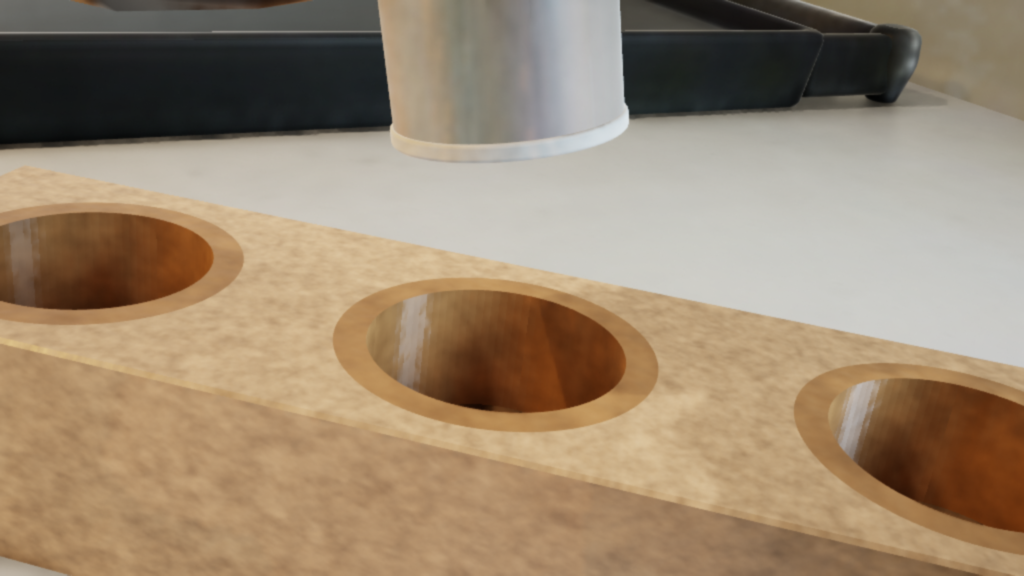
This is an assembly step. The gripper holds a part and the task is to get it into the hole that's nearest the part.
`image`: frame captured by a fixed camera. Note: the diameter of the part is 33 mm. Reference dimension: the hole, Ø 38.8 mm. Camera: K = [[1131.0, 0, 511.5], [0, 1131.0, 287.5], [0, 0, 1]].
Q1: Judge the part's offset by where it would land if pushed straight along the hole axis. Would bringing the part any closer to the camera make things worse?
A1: No
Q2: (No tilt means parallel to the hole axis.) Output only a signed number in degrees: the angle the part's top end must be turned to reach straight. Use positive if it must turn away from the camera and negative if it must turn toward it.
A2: -2.4
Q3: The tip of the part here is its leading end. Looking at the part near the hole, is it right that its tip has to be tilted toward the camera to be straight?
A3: No
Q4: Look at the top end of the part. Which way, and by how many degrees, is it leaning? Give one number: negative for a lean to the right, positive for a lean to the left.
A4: +11.1°
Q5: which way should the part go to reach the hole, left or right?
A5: right
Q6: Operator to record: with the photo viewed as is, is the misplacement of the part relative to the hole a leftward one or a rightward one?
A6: Leftward
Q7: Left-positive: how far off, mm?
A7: 1.7 mm
